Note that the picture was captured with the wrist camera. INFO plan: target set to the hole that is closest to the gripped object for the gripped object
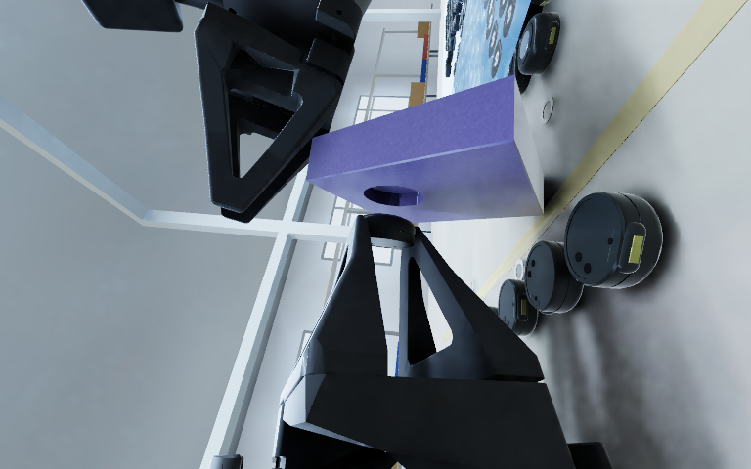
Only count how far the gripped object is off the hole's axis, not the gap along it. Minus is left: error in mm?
-2.9 mm

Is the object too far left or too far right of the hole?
left

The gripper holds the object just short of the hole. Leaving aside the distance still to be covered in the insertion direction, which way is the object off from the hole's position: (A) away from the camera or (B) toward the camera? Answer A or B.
B
